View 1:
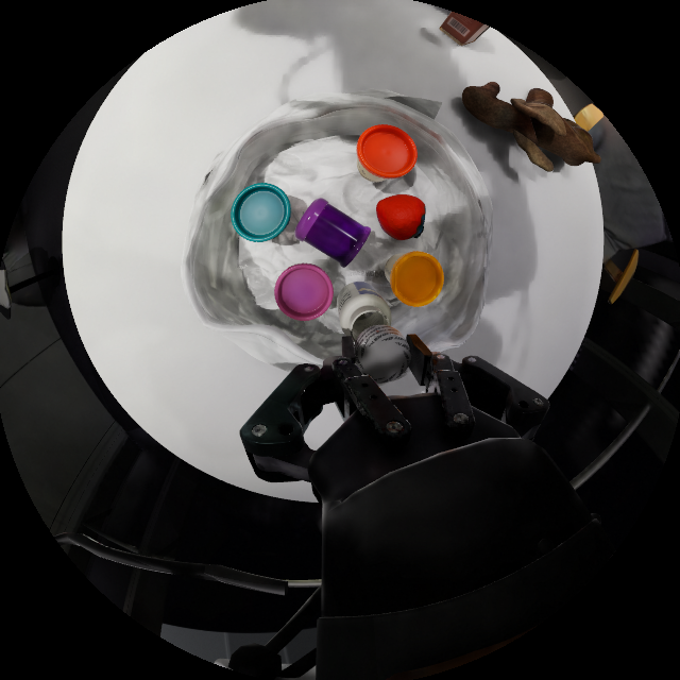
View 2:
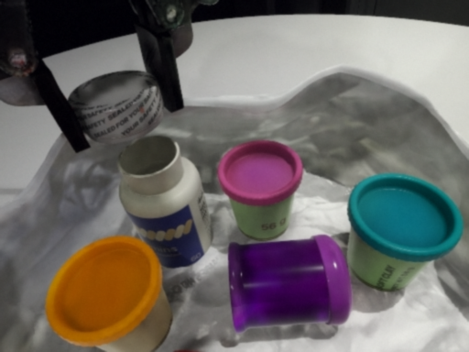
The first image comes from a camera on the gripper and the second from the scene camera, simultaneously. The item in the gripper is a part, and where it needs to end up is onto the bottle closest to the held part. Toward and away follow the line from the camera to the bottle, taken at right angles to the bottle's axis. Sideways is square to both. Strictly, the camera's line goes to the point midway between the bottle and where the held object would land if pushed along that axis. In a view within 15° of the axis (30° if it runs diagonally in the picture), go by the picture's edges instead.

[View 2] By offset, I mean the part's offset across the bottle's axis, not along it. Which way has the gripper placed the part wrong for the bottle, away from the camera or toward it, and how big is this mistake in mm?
Away from the camera, 5.4 mm.
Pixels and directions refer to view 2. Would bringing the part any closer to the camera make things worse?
No
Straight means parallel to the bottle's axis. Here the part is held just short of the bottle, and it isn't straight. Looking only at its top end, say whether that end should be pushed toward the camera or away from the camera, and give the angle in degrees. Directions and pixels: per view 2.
Toward the camera, 2°
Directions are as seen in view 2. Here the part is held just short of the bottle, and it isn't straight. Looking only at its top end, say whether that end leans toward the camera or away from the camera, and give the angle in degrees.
Away from the camera, 2°
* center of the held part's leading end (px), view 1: (379, 347)
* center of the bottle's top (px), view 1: (370, 329)
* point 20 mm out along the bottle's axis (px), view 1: (375, 340)
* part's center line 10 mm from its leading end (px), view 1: (381, 354)
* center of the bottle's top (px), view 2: (148, 154)
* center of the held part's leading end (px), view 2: (125, 121)
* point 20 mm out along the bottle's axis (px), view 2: (135, 123)
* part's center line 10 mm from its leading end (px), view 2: (118, 103)
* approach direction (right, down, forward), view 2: [0.10, 0.70, 0.70]
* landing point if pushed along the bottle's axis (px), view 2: (138, 151)
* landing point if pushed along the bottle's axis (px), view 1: (374, 336)
